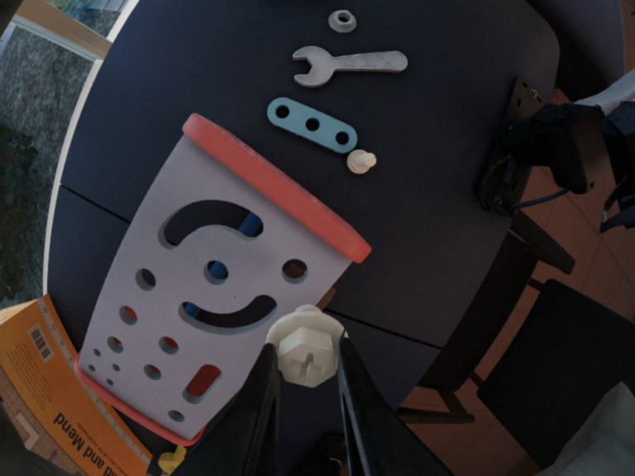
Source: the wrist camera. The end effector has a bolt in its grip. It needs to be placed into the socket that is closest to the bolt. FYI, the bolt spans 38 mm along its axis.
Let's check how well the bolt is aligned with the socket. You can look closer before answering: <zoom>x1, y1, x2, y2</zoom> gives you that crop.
<zoom>210, 220, 390, 400</zoom>
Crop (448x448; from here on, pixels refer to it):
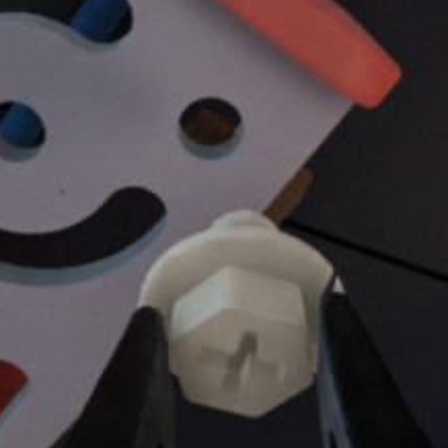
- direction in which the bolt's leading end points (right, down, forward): [-0.02, -0.25, 0.97]
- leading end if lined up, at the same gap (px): [211, 192]
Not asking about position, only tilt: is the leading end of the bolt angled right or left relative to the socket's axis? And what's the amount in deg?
3° right
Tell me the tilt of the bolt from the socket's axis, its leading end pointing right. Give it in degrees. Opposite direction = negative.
3
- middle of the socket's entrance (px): [210, 129]
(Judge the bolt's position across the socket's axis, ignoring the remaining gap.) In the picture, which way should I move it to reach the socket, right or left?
left
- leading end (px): [241, 237]
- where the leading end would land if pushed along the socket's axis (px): [234, 166]
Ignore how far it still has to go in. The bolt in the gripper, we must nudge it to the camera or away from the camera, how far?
To the camera, 9.8 mm.
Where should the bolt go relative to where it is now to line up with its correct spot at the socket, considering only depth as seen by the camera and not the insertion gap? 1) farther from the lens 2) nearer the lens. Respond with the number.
2
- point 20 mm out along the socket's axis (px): [211, 162]
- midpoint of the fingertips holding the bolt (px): [243, 324]
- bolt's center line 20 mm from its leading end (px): [240, 296]
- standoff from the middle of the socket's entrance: 35.0 mm
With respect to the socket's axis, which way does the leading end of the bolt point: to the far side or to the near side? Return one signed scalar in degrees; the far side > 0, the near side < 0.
-1
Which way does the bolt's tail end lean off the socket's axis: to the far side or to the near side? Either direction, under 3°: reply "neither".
neither
